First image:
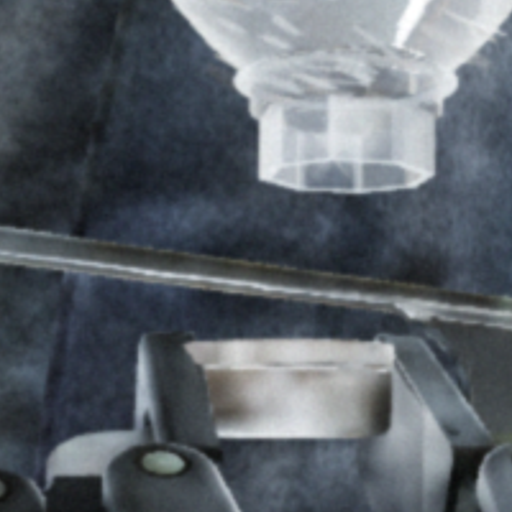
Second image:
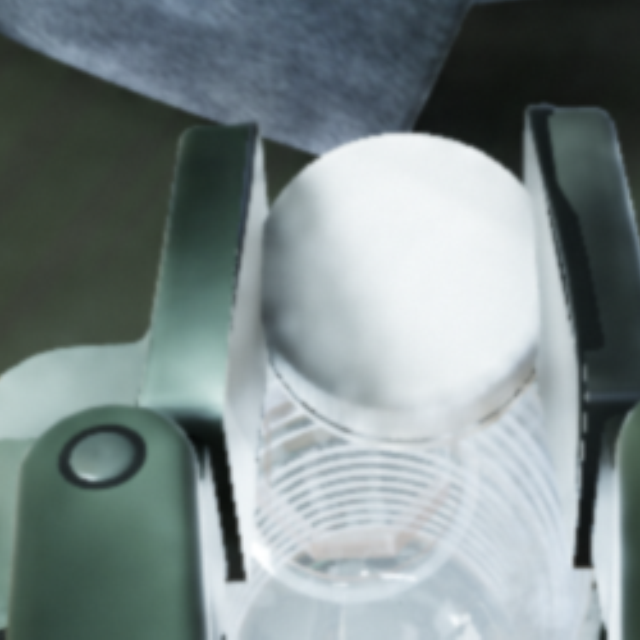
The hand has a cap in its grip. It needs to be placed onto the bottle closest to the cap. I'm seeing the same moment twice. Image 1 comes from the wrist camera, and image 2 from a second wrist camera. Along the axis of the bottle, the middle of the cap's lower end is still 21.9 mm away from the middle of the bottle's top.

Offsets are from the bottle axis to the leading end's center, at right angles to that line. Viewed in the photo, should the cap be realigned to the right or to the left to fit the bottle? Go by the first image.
Right

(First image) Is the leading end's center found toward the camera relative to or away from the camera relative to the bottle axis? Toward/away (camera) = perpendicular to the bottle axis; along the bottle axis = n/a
away

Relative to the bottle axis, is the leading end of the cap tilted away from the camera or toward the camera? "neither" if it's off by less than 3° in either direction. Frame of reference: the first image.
neither

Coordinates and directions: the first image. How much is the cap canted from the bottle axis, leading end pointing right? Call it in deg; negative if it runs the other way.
-1
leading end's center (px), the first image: x=287, y=345
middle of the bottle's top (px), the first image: x=346, y=176
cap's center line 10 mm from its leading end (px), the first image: x=286, y=421
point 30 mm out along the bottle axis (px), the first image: x=343, y=407
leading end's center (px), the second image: x=406, y=311
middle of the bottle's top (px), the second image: x=350, y=443
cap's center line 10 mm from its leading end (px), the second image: x=404, y=270
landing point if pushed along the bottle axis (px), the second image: x=405, y=384
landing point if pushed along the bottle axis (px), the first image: x=289, y=183

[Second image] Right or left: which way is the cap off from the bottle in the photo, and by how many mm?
Right, 6.4 mm

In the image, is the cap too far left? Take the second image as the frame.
No
